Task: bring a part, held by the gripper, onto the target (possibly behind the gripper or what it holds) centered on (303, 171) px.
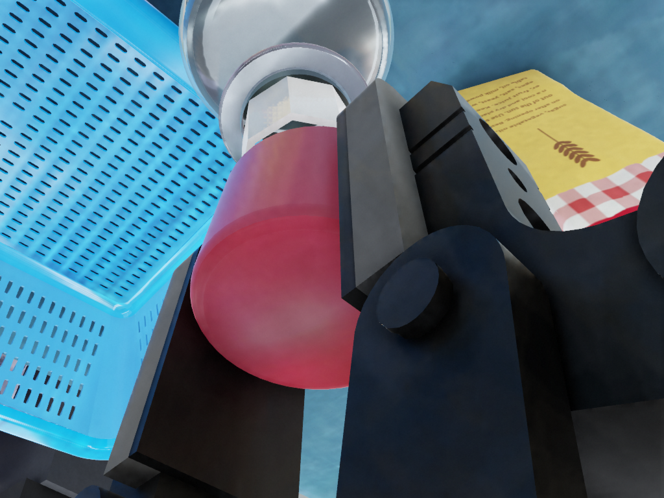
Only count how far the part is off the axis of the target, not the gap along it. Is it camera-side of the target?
Yes.
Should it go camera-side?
No.
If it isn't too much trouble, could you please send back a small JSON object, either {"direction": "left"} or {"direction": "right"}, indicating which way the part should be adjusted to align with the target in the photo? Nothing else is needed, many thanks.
{"direction": "left"}
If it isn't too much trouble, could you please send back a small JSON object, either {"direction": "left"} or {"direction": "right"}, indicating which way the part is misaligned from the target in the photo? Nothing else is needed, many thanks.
{"direction": "right"}
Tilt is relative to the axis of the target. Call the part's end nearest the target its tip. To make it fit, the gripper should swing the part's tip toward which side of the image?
Left
